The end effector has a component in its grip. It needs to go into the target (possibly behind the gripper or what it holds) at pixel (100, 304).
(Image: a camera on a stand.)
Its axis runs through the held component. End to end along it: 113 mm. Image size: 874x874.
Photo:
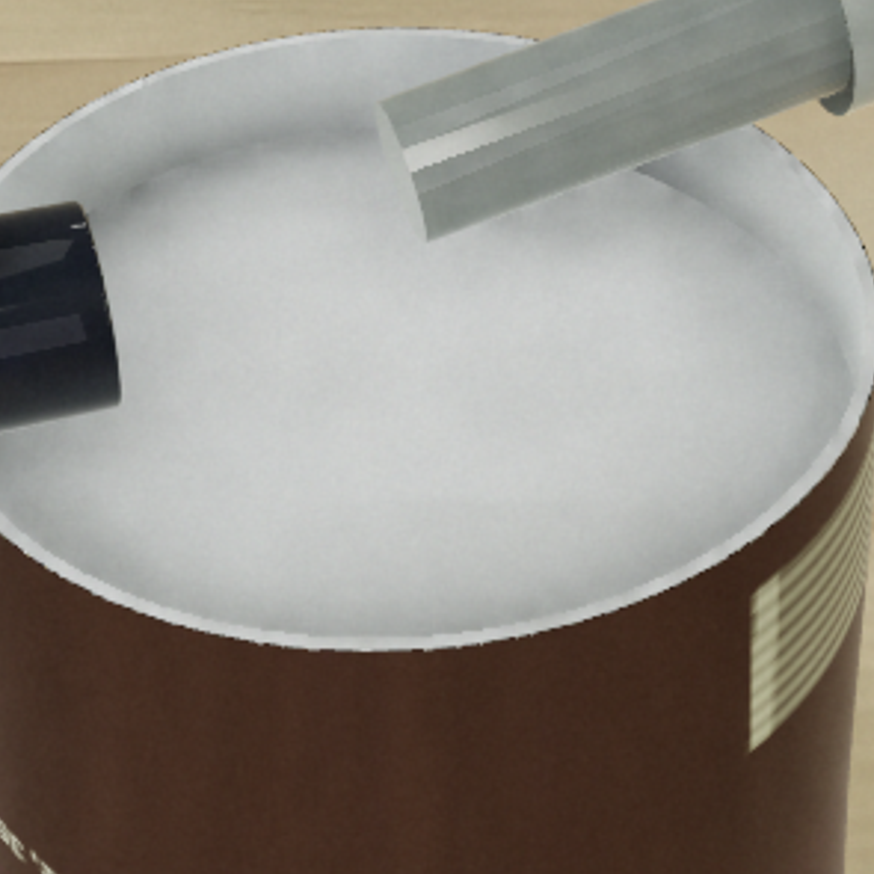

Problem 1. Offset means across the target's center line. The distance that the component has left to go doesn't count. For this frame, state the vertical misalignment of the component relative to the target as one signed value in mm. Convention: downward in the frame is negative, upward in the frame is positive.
+4.1 mm
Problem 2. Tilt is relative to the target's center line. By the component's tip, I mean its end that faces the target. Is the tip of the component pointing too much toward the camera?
No
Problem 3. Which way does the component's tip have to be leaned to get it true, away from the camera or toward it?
Toward
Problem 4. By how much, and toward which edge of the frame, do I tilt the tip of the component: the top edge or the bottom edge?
9° toward the top edge
